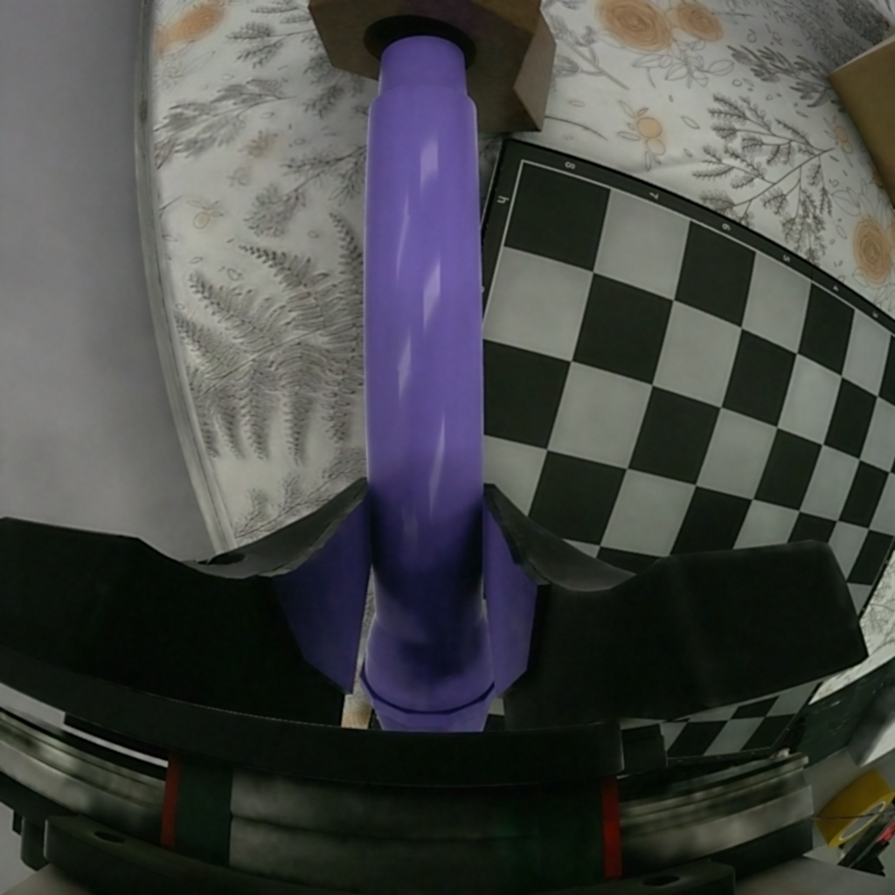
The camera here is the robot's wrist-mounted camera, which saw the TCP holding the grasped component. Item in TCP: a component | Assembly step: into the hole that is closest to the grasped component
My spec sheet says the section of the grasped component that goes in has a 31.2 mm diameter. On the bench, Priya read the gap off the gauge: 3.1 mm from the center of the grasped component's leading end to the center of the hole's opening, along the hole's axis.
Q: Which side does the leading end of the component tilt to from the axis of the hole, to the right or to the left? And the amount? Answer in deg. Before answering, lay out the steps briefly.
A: Leading end at [422, 56]
50 mm back along its center line: [422, 199]
If it were straight, that would be at [388, 199]
The difference has a component of 32.8 px to the right
At about 3.56 px/mm, that's 32.8 / 3.56 = 9.2 mm
Its tail end leans asin(9.2 / 50) = 11° that way, so its leading end points to the left
So: 11 degrees left
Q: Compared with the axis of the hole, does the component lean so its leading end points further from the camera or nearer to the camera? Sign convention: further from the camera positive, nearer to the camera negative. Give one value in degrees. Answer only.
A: 3
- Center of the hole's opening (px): [419, 47]
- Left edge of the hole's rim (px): [362, 38]
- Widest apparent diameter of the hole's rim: 116 px
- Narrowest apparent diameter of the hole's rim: 57 px
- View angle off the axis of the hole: 57 degrees
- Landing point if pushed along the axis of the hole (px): [424, 48]
